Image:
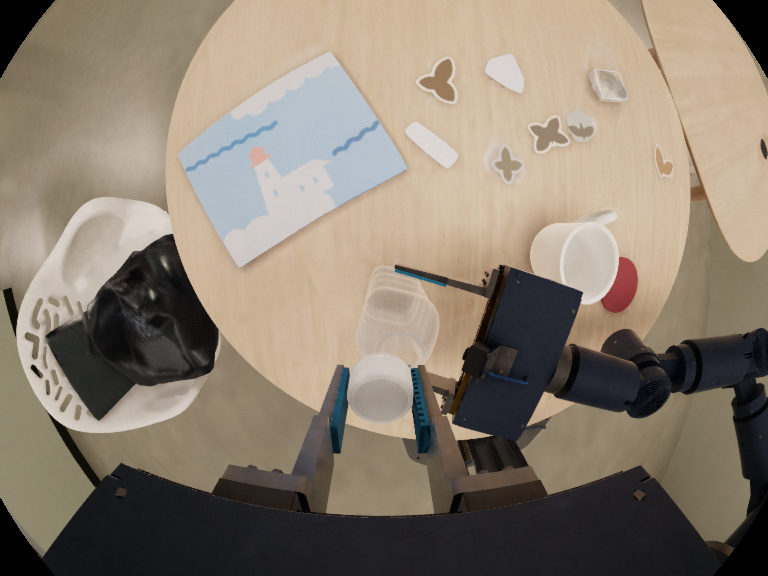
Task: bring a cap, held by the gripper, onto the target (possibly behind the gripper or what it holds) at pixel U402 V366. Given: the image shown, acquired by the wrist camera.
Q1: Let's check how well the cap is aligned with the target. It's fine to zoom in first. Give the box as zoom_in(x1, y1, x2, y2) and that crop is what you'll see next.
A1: zoom_in(290, 290, 430, 430)
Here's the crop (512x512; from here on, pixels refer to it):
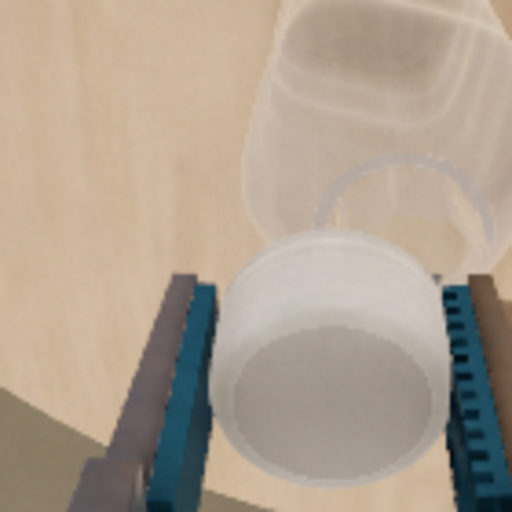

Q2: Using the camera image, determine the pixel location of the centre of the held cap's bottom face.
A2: (332, 317)

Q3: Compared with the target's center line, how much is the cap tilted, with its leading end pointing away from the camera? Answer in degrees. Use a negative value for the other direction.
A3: -4

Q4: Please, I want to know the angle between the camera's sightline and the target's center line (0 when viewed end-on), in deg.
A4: 27

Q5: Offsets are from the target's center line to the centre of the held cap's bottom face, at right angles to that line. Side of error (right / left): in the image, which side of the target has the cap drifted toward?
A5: Left

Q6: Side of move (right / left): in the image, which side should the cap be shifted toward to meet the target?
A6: Right

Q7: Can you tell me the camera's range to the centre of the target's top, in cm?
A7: 18.6 cm

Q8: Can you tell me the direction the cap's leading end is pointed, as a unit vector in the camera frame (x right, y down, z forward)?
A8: [-0.01, -0.29, 0.96]

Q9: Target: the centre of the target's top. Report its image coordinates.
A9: (410, 278)

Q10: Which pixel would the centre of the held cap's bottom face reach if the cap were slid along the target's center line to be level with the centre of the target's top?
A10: (333, 254)

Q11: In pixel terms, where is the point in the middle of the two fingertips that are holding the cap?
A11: (331, 328)

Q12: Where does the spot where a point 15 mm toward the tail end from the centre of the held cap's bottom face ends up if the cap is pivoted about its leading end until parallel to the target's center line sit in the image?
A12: (331, 370)

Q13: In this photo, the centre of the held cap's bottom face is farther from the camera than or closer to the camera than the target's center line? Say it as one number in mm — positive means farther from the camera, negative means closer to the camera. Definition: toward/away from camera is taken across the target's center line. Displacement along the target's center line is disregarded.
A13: -5

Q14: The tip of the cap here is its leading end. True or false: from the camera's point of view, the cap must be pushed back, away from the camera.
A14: True

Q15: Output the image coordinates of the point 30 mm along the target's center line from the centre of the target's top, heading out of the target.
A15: (423, 373)
